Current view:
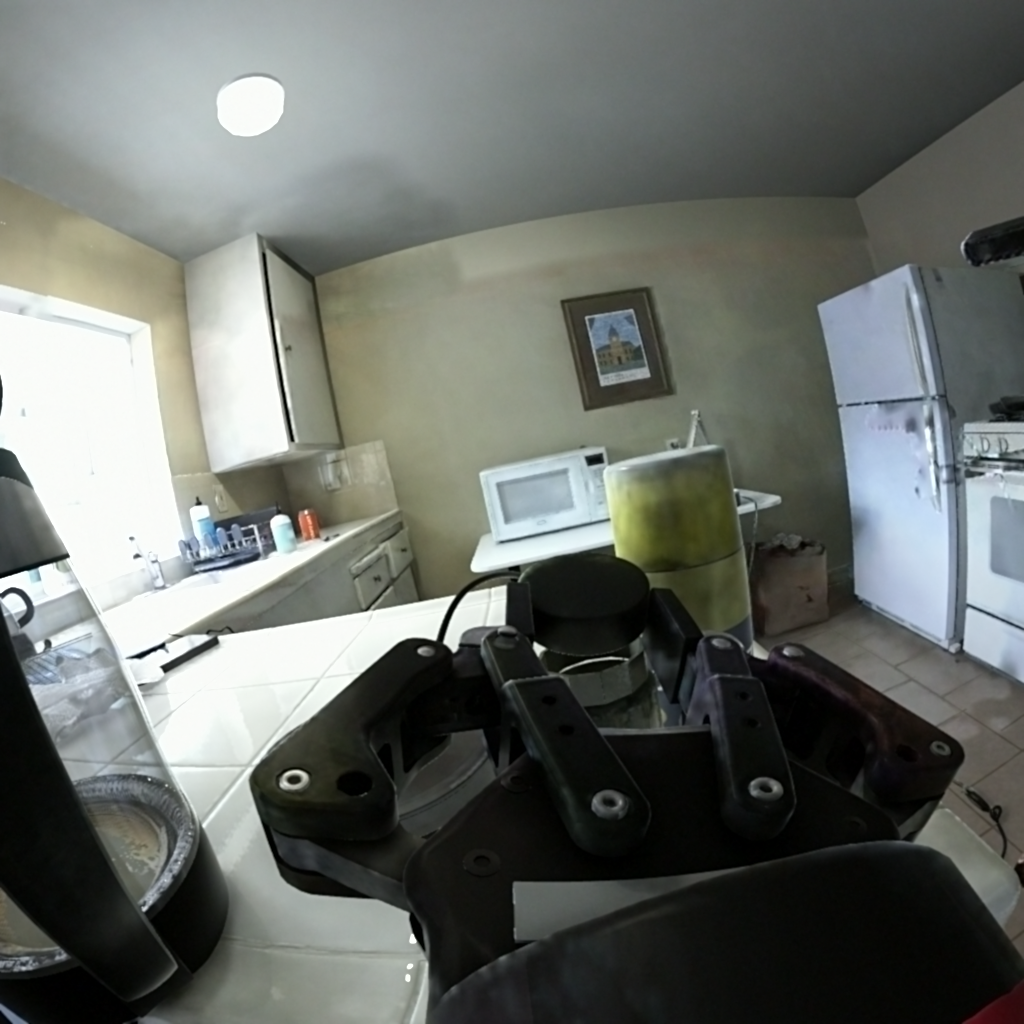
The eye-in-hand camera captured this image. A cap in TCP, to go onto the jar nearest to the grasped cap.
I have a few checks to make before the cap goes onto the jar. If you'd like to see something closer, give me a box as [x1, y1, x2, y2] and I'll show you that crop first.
[460, 550, 680, 770]
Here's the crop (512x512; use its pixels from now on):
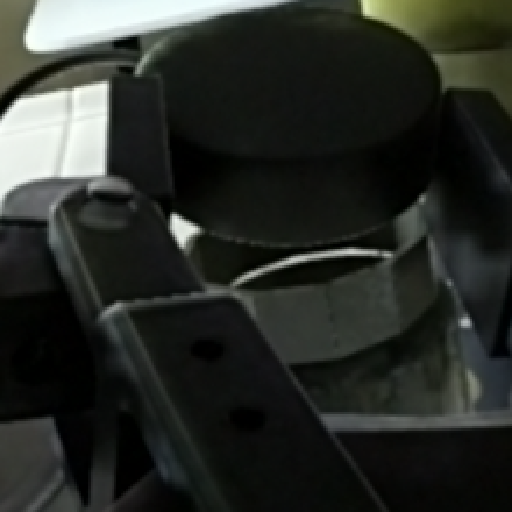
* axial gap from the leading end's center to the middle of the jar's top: 12.1 mm
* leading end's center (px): [288, 156]
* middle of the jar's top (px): [303, 235]
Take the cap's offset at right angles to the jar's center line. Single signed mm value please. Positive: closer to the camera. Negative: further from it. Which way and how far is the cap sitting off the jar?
-2.3
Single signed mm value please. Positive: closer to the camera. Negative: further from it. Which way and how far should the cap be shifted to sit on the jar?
2.3
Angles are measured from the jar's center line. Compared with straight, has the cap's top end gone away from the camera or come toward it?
Toward
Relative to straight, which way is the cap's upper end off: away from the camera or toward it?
Its upper end is off toward the camera.
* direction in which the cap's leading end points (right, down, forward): [0.08, 0.92, 0.39]
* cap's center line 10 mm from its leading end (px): [287, 99]
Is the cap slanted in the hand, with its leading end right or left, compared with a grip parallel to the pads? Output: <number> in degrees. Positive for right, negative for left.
8
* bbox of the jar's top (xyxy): [178, 185, 427, 294]
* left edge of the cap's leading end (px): [138, 167]
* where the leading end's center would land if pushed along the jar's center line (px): [302, 229]
